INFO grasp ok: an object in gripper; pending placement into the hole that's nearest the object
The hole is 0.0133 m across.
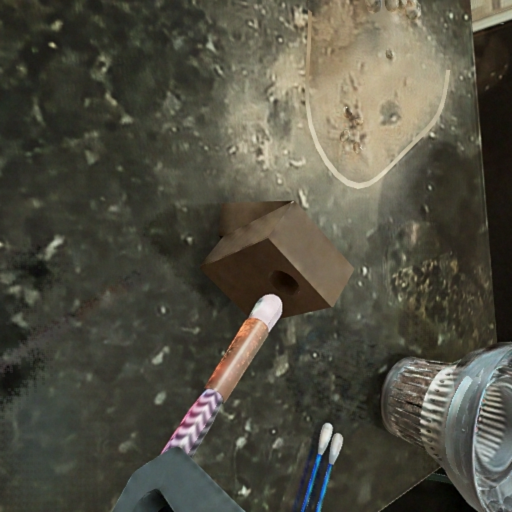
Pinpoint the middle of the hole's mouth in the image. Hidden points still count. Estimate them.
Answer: (283, 282)
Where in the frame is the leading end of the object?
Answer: (275, 298)
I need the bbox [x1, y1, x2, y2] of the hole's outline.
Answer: [268, 270, 299, 295]
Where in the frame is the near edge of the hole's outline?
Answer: (289, 274)
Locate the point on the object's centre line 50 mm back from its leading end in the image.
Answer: (208, 404)
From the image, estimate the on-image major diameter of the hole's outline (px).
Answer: 35 px
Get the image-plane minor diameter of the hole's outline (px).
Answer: 19 px
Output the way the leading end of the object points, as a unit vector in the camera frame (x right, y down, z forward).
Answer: [0.42, -0.58, 0.70]
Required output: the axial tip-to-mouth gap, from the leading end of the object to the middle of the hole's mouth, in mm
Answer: 10.3 mm
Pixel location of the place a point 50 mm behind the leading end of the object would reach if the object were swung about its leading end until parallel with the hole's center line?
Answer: (199, 413)
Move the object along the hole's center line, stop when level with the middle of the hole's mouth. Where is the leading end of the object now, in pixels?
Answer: (288, 278)
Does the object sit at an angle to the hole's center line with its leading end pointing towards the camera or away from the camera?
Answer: Away
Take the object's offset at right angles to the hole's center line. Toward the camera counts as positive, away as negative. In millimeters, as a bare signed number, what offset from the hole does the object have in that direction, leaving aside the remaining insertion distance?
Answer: 4.2
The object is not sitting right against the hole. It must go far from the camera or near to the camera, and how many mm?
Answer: Far from the camera, by 4.2 mm.
